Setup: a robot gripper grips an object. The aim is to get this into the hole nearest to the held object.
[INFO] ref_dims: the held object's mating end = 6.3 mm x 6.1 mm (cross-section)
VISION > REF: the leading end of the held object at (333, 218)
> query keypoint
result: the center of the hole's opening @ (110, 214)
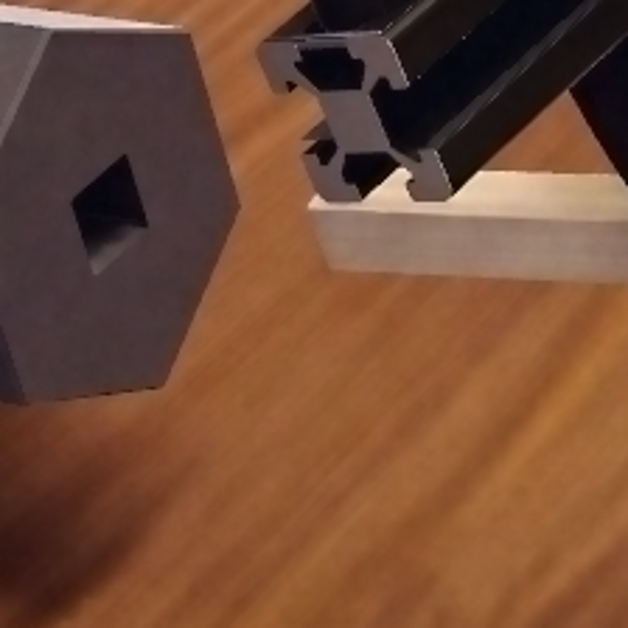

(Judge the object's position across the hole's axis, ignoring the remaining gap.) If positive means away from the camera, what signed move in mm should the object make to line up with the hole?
+2.4 mm

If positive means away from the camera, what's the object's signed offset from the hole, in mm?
-2.4 mm

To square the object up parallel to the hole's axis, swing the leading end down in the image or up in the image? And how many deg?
up, 6°

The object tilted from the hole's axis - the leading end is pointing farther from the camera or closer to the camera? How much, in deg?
farther, 5°

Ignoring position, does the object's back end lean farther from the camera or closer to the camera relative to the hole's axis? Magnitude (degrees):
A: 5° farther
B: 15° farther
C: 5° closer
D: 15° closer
C
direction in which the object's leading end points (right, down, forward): [-0.78, -0.04, 0.63]
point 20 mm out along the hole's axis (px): (299, 246)
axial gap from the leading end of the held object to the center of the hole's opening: 24.7 mm
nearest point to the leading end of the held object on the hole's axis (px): (345, 254)
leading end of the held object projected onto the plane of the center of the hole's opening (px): (97, 180)
